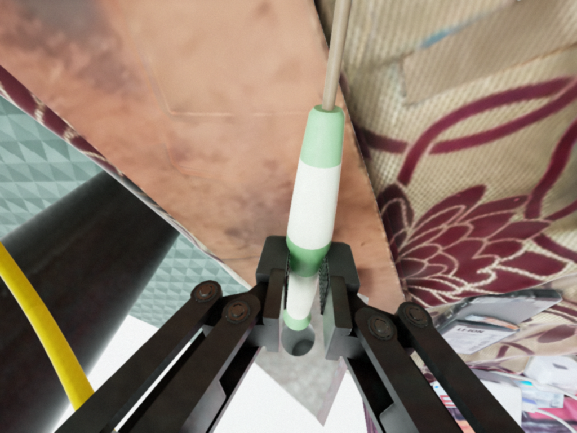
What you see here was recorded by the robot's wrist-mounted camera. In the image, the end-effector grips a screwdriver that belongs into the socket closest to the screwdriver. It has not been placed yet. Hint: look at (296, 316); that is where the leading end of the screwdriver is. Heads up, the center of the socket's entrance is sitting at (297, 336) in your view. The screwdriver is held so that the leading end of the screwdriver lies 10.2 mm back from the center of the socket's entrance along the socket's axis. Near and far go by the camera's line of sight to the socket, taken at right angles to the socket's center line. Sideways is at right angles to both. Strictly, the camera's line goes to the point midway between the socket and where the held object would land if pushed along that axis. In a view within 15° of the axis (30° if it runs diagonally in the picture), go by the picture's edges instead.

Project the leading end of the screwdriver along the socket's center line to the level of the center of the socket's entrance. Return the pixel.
(299, 324)
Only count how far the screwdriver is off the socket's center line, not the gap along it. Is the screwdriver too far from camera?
Yes
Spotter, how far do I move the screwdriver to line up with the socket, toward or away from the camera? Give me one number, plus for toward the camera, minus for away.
+5.1 mm
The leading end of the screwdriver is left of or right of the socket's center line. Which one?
Right
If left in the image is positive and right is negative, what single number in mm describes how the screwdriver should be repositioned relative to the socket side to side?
+3.4 mm
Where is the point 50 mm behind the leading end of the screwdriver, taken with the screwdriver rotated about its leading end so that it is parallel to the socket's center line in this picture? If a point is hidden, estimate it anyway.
(276, 260)
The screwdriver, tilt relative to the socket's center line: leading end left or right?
Left
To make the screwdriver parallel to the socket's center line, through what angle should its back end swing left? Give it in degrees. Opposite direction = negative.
11
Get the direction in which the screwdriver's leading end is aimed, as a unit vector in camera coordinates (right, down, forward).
[-0.03, 0.73, 0.69]
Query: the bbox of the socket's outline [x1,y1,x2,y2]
[280, 318, 315, 356]
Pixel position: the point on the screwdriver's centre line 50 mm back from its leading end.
(304, 264)
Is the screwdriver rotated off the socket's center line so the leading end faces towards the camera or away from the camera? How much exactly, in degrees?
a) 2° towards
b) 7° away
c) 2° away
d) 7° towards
b
